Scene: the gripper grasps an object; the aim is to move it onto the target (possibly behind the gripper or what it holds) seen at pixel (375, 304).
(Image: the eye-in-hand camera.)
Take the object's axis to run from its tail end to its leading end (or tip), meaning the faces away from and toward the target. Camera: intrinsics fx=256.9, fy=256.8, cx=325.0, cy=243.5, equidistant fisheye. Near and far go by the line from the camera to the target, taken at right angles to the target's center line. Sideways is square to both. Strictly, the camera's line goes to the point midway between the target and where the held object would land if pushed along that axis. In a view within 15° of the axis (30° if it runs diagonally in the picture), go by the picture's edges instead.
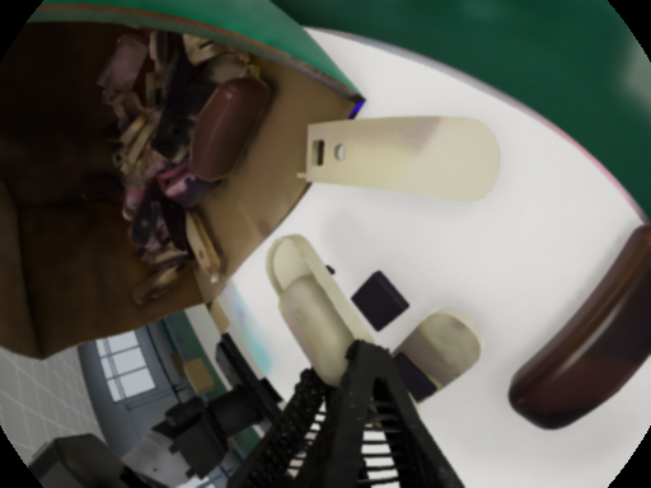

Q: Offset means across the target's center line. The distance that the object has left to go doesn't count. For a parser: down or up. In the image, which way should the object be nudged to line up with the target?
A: up

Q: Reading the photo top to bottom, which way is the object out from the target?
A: Toward the bottom

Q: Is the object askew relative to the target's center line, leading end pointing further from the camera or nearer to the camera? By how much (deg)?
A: 0°

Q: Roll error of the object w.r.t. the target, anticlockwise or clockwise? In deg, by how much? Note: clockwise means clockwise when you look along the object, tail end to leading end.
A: 7° clockwise

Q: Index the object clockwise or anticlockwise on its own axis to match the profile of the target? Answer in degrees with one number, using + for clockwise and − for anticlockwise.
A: -7
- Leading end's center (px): (341, 337)
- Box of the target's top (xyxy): [348, 272, 405, 333]
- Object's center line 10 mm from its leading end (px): (326, 346)
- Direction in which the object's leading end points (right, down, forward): [0.68, -0.19, 0.71]
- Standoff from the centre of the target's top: 33 mm
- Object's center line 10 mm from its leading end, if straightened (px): (326, 346)
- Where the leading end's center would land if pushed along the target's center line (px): (379, 310)
